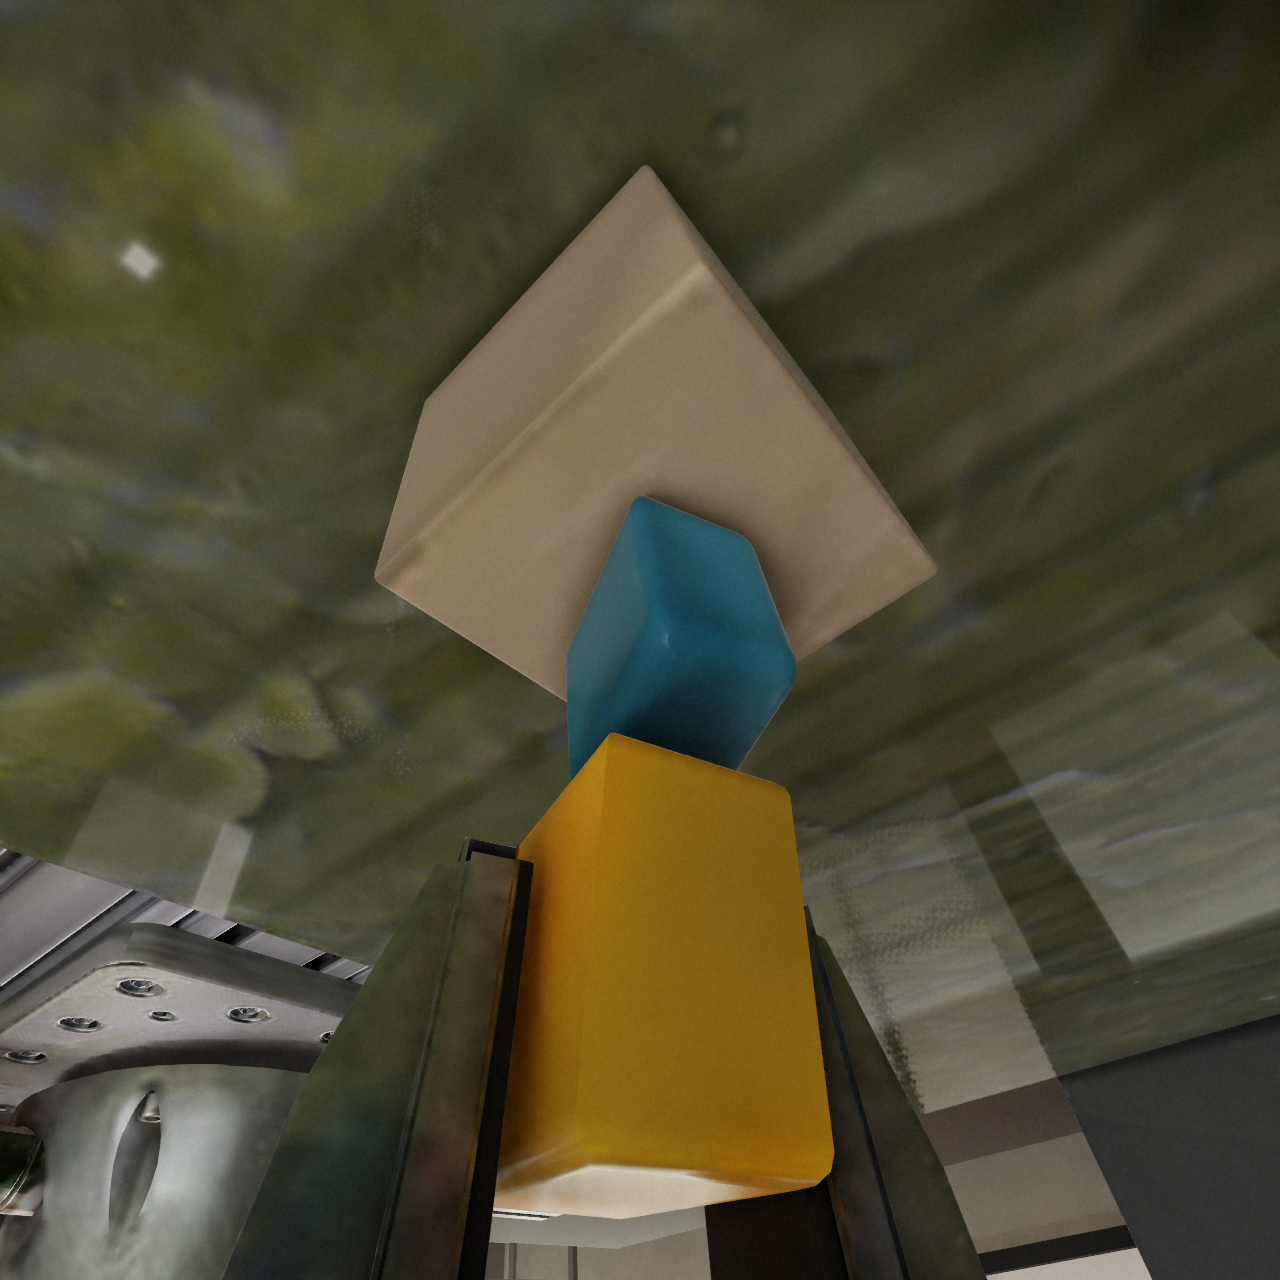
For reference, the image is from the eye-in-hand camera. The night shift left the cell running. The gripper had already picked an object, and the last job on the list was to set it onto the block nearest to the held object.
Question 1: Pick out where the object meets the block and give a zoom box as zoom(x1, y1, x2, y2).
zoom(320, 470, 1080, 1230)
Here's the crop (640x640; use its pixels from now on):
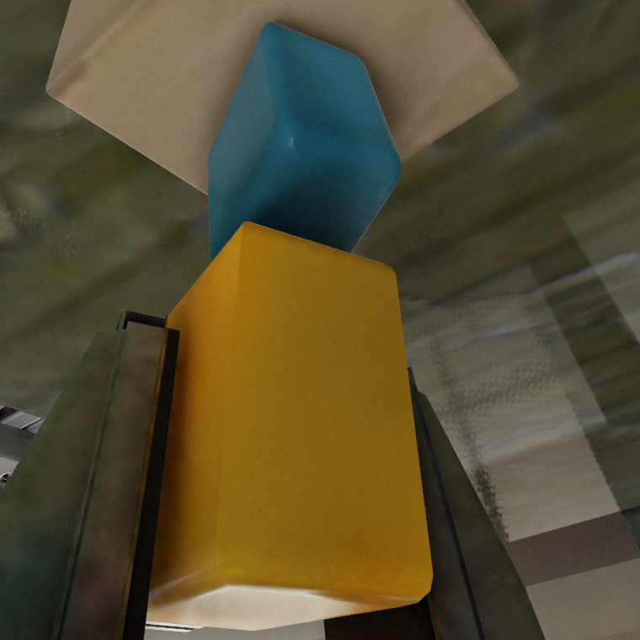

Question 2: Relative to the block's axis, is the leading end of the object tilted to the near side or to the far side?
Near side

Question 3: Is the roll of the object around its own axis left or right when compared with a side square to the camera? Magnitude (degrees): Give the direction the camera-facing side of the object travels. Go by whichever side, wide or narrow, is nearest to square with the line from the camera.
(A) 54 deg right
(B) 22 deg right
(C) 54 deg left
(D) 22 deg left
B

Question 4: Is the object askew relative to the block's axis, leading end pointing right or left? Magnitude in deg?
8 deg right

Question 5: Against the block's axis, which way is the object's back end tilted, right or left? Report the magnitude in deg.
8 deg left
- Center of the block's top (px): (309, 227)
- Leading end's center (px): (256, 301)
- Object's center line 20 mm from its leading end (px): (246, 474)
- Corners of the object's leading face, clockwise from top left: (236, 210), (393, 258), (271, 364), (148, 335)
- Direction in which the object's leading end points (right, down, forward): [0.04, -0.72, 0.69]
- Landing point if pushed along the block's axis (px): (250, 233)
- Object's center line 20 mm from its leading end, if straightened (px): (272, 469)
